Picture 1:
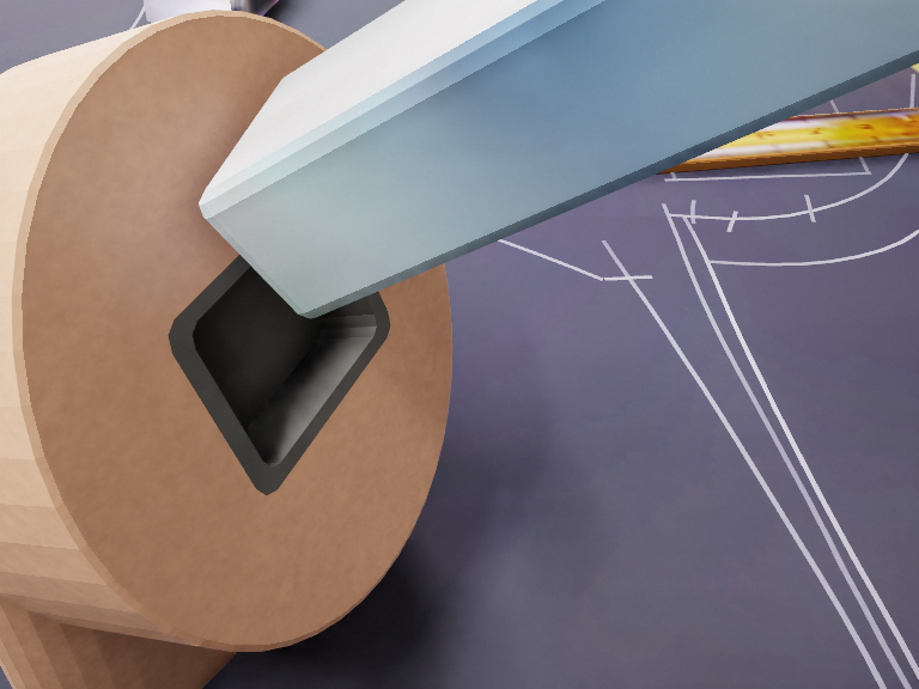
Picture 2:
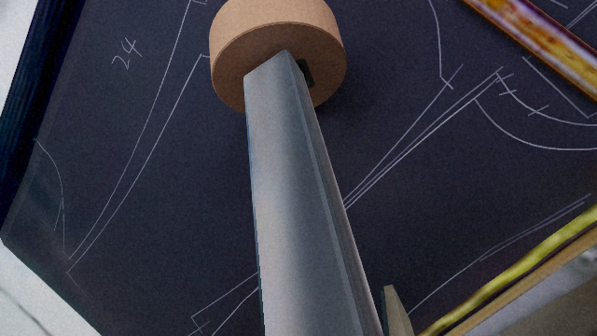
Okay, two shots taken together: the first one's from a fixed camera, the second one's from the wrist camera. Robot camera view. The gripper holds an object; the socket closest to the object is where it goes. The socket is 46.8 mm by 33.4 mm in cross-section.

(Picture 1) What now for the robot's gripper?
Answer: Tilt the object's tail end 14° toward the bottom of the picture and 2° to the far side, pivoting on its leading end. Roll it 8° clockwise, as seen from its tail end. Move the object 24.3 mm toward the bottom of the picture and 11.6 mm to the far side. Then push it straight in.

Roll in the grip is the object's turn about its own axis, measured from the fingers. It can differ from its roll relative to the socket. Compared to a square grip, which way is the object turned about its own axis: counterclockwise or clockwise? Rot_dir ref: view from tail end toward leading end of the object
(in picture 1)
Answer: Clockwise

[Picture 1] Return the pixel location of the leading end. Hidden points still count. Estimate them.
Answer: [288, 198]

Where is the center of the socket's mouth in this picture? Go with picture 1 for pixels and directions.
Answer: [296, 329]

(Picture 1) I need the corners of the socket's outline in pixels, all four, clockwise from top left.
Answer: [318, 196], [380, 327], [271, 475], [185, 333]

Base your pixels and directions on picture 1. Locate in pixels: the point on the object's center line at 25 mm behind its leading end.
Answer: [394, 142]

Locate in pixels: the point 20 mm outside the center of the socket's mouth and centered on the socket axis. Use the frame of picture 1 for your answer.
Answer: [379, 324]

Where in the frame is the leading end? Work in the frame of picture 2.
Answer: [273, 75]

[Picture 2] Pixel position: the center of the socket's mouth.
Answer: [281, 83]

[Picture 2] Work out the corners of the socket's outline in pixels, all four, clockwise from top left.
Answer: [250, 81], [300, 62], [310, 85], [266, 100]

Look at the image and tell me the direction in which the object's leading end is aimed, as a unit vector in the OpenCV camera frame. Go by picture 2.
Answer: [-0.18, -0.83, 0.53]

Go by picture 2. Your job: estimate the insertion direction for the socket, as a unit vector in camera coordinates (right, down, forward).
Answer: [-0.17, -0.94, 0.30]

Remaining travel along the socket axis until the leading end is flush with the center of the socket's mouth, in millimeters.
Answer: 11.7 mm

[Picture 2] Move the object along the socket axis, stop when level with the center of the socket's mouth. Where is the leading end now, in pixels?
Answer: [271, 63]

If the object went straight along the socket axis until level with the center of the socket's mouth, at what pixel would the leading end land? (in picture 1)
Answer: [239, 206]

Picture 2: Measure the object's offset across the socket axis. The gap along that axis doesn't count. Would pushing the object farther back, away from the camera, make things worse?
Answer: No
